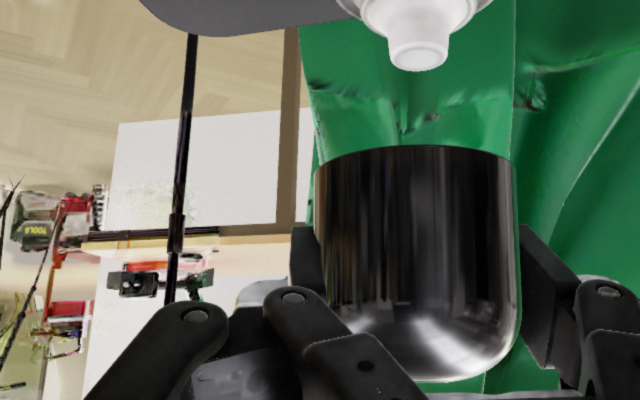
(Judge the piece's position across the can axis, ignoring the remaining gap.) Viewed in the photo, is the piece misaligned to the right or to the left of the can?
Left
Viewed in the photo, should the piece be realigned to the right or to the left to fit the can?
Right
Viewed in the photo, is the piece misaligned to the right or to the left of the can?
Left
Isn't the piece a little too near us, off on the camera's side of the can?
No
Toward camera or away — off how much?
7 mm away from the camera.
